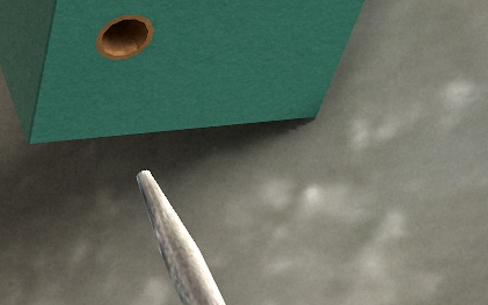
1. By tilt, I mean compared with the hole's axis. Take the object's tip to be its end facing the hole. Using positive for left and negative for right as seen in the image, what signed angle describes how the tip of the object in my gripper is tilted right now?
2°
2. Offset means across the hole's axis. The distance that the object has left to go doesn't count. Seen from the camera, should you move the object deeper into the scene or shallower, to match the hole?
Deeper
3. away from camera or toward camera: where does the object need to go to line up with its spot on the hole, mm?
away from camera, 2.1 mm
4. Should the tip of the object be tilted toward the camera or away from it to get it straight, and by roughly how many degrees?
Away from the camera, 8°
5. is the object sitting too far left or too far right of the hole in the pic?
too far left
